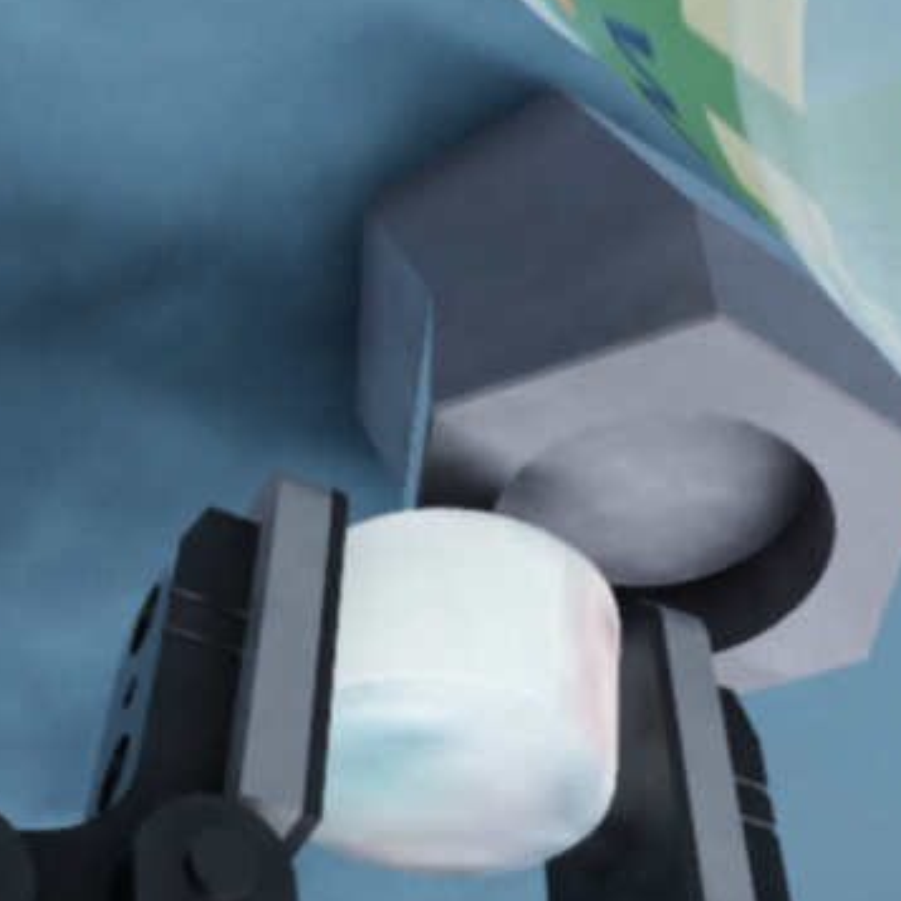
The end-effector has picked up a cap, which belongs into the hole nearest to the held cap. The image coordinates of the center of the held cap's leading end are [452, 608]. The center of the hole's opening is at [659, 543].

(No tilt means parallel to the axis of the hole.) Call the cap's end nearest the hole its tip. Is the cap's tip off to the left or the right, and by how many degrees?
The right, 4°
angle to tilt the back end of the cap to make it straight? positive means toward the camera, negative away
+7°
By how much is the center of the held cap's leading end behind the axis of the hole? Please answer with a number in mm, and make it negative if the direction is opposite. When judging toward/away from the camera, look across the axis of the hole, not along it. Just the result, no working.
-4.8
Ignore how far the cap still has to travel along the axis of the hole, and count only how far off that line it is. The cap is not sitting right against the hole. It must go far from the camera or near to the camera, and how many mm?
Far from the camera, by 4.8 mm.
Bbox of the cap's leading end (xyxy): [289, 501, 617, 702]
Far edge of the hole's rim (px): [663, 663]
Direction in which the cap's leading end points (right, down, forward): [0.08, -0.65, 0.76]
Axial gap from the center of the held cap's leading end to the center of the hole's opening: 12.1 mm
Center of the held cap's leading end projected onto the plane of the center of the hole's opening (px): [452, 520]
